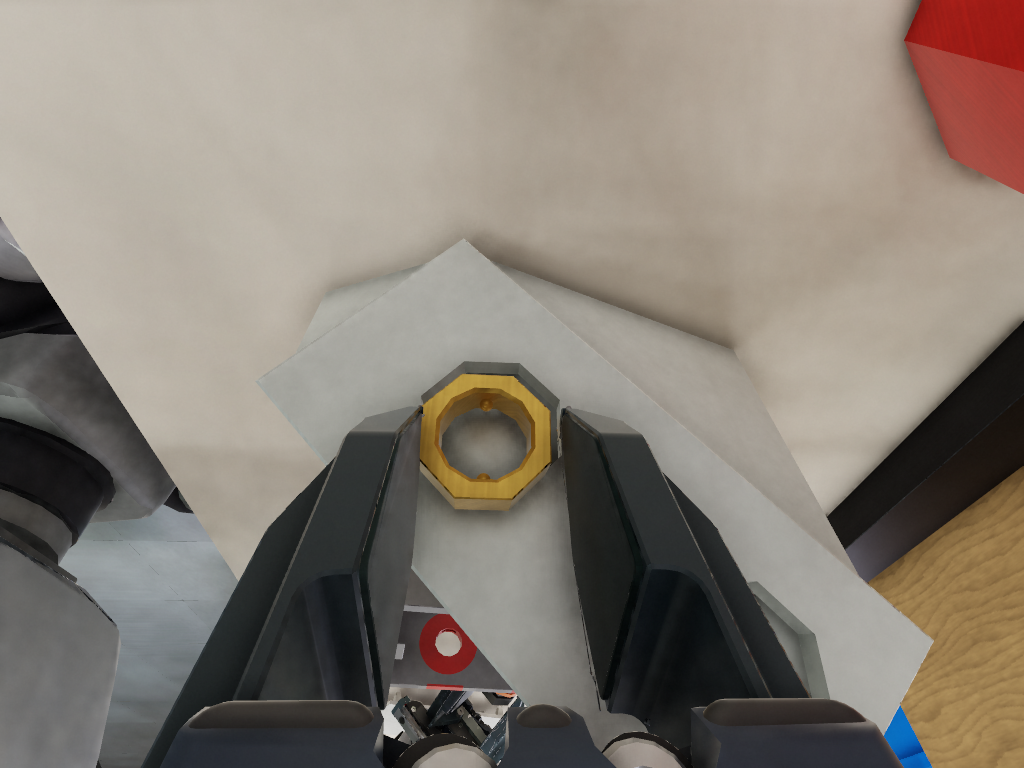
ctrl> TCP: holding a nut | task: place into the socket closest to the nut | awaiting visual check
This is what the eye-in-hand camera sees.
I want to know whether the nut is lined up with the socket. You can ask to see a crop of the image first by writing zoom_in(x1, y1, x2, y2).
zoom_in(380, 320, 700, 640)
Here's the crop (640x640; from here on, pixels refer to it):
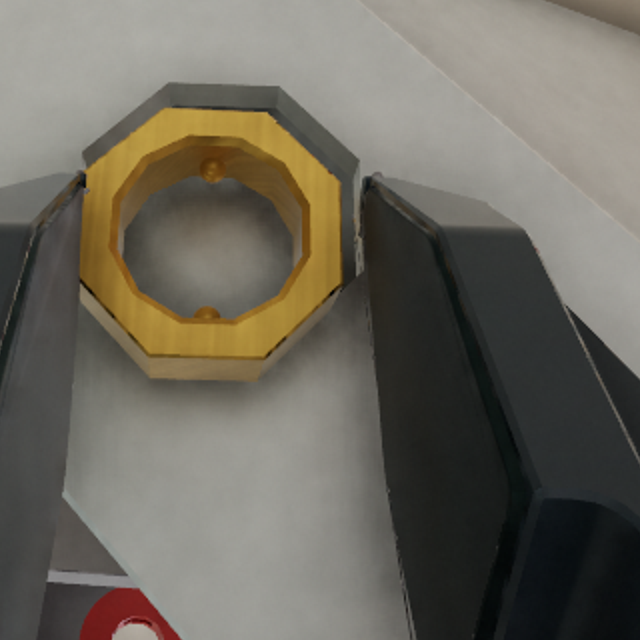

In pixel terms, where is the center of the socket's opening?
(219, 209)

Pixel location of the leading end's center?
(208, 257)

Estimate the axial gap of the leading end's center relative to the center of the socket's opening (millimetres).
1.7 mm

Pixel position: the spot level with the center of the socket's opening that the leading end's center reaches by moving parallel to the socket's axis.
(208, 262)

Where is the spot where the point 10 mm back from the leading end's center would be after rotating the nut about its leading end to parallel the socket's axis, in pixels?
(208, 226)

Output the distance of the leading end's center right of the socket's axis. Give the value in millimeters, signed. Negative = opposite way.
-1.3

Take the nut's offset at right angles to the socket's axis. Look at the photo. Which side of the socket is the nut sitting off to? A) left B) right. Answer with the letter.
A

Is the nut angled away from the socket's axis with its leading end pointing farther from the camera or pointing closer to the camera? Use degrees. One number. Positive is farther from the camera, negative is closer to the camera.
0

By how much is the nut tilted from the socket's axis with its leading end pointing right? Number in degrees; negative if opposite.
-2

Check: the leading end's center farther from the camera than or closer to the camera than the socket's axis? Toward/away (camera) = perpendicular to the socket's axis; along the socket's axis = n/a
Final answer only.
Closer
